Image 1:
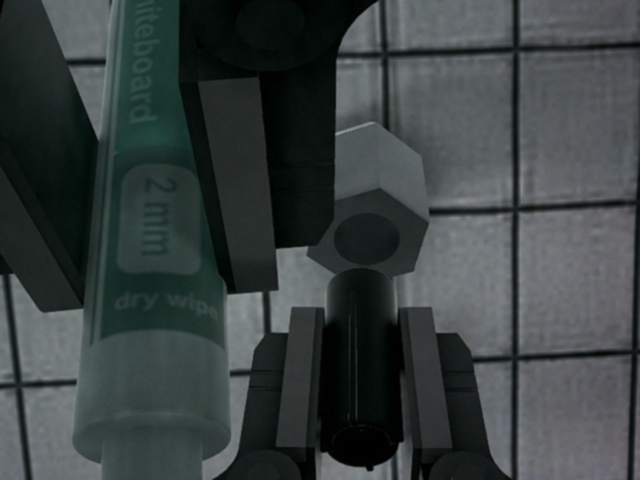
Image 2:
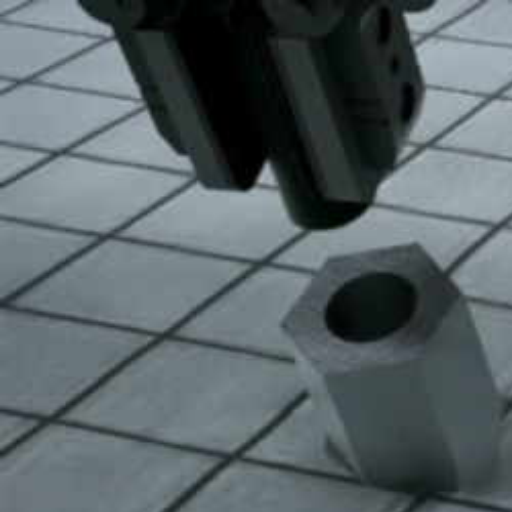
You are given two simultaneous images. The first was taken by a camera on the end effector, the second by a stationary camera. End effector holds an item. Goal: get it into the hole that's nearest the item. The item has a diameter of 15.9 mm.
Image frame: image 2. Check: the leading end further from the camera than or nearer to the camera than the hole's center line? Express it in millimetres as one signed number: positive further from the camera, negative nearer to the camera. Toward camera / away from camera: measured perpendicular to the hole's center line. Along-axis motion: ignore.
3.6

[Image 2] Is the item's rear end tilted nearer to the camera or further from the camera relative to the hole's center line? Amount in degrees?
further, 1 degree

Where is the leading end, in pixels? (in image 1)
(360, 294)

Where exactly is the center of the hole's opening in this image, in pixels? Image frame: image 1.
(366, 239)

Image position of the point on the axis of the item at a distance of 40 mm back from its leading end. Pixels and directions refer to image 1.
(361, 438)

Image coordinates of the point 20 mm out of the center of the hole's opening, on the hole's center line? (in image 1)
(368, 294)

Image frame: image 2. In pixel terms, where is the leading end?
(331, 198)

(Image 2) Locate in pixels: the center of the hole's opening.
(370, 307)

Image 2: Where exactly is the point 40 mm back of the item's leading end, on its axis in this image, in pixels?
(264, 16)

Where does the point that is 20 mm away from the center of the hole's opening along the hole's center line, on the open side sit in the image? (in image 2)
(340, 227)

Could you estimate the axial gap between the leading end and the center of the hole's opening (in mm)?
23.4 mm

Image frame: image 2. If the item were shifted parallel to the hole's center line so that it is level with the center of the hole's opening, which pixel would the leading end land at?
(367, 292)

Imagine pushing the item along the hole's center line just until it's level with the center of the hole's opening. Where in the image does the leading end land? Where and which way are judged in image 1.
(359, 229)
